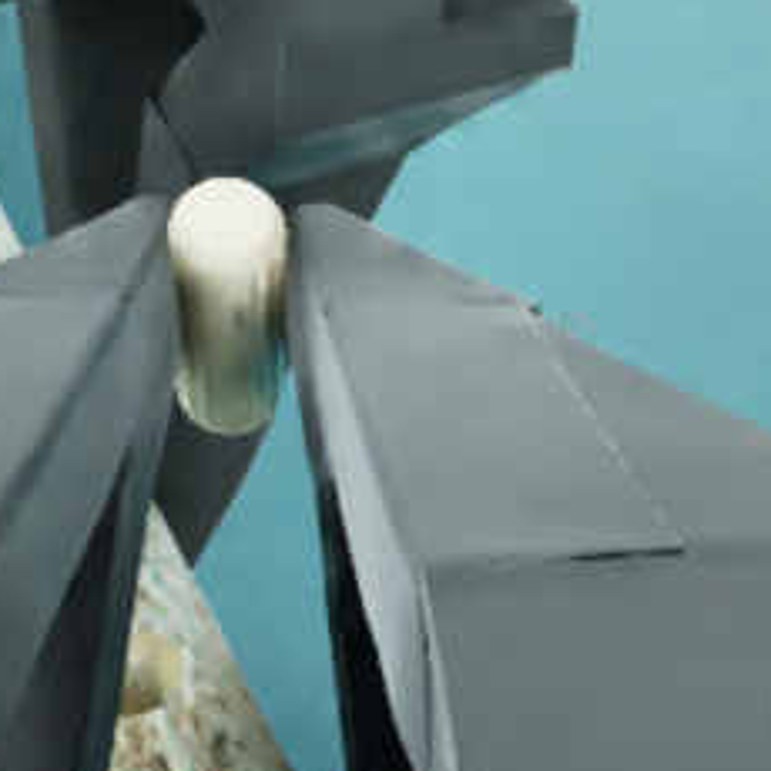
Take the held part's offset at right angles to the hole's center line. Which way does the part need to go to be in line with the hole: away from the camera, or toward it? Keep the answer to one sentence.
It needs to go toward the camera.
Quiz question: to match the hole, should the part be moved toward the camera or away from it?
Toward it
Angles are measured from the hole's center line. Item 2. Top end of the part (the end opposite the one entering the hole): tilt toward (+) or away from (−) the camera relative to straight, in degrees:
15°
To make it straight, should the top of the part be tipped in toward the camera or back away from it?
It should be tipped 15 degrees back away from the camera.
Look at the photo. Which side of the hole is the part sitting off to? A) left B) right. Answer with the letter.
B
